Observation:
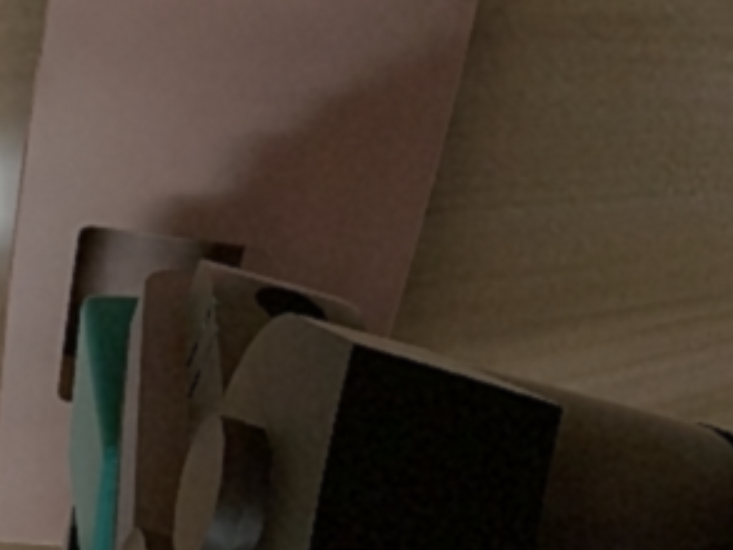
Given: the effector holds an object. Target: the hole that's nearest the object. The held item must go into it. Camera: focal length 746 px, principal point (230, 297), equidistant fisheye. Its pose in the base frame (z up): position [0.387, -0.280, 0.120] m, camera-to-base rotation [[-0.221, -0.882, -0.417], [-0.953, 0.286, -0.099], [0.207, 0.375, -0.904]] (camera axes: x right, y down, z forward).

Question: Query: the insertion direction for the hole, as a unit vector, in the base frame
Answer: [0.00, 0.00, -1.00]
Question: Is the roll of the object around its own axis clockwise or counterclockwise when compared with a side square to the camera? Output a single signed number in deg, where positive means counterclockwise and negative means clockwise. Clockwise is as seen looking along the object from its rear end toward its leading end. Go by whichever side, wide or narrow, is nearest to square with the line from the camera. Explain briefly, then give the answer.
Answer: Across its leading end, its midline runs from (72, 380) to (279, 381)
Square to the camera, that would run from (77, 409) to (281, 351)
So it's rolled about 21° clockwise
=> -21
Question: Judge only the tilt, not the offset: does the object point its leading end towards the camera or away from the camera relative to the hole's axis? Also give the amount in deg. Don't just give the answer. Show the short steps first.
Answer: Leading end at (179, 381)
10 mm back along its center line: (195, 436)
If it were straight, that would be at (192, 422)
The difference has a component of 14.8 px away from the camera
At about 7.23 px/mm, that's 14.8 / 7.23 = 2.0 mm
Its rear end leans asin(2.0 / 10) = 12° that way, so its leading end points towards the camera
=> towards, 12 degrees
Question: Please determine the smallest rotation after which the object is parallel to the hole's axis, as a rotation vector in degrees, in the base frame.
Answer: [1, 12, 0]
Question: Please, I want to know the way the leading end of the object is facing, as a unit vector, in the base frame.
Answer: [0.21, -0.01, -0.98]
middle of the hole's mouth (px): (163, 327)
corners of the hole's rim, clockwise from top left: (79, 224), (275, 250), (236, 415), (56, 400)
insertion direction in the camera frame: [-0.21, -0.38, 0.90]
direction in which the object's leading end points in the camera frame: [-0.24, -0.55, 0.80]
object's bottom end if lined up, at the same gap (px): (179, 380)
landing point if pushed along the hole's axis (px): (163, 328)
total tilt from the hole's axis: 12 degrees
